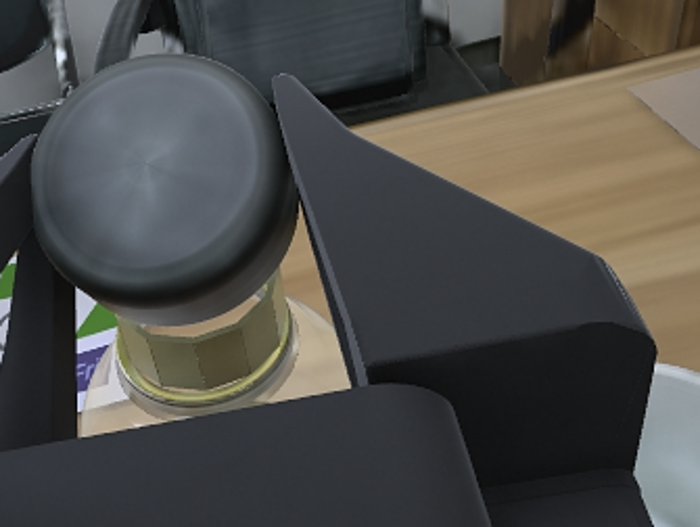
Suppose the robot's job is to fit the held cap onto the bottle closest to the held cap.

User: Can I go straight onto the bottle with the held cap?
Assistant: No. Swing the held cap's upper end 9° right and 29° to the far side, pivoting on its leading end. Move the held cap 15 mm to the far side. Then slide it straight on.
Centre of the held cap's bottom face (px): (176, 203)
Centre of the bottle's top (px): (192, 275)
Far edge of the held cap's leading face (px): (141, 103)
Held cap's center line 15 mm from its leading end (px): (152, 171)
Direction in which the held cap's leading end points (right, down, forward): [0.23, 0.39, 0.89]
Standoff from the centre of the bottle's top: 31 mm
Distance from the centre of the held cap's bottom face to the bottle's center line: 15 mm
